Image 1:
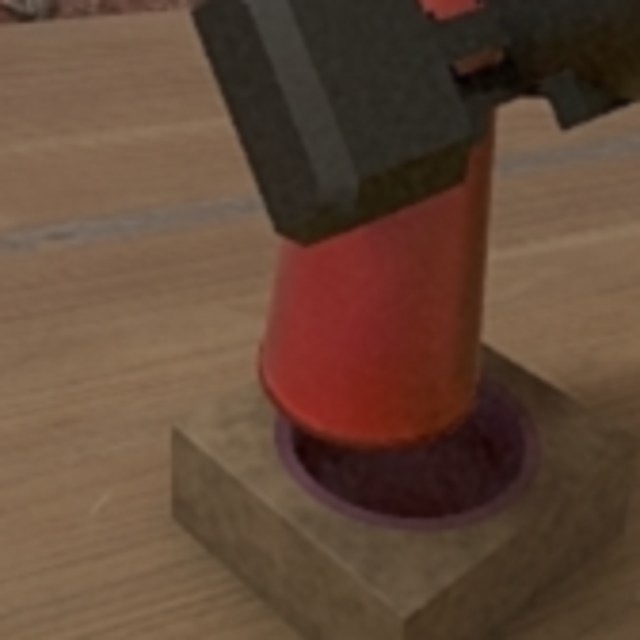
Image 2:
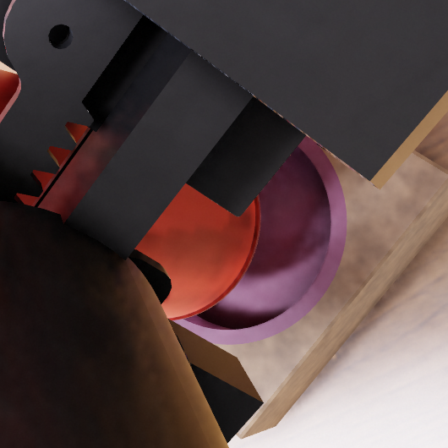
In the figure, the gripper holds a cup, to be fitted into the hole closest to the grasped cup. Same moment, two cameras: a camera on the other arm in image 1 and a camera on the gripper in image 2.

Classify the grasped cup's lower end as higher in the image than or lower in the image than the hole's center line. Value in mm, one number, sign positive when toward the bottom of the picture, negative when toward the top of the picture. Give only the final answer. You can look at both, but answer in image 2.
5
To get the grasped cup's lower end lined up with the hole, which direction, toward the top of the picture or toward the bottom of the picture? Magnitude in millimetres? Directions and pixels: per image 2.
Up, 5 mm
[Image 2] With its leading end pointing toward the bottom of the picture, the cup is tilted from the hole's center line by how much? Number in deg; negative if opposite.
-3
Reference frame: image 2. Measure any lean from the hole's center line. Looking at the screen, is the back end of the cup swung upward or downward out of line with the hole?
downward
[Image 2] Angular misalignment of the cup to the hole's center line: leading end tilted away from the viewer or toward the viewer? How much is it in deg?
Away, 3 degrees
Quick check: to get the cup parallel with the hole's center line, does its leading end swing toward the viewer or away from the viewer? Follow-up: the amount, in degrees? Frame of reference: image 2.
Toward, 3 degrees
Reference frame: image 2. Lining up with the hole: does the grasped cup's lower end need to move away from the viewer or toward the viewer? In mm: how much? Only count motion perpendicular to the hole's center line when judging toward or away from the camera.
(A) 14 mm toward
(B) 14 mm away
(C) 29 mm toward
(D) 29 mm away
A
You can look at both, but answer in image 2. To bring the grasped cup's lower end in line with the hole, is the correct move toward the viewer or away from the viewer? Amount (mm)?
Toward, 14 mm
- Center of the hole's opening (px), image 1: [407, 433]
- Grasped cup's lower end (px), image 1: [368, 370]
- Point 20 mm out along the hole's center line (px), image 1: [412, 385]
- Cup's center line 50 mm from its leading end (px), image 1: [384, 247]
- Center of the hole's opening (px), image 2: [223, 223]
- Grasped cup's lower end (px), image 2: [160, 217]
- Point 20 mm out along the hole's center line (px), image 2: [203, 217]
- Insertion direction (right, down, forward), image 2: [0.54, 0.16, 0.83]
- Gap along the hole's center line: 24 mm
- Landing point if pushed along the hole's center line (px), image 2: [187, 225]
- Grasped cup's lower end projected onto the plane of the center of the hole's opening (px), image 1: [364, 427]
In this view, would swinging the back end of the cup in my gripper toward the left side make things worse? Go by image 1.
No
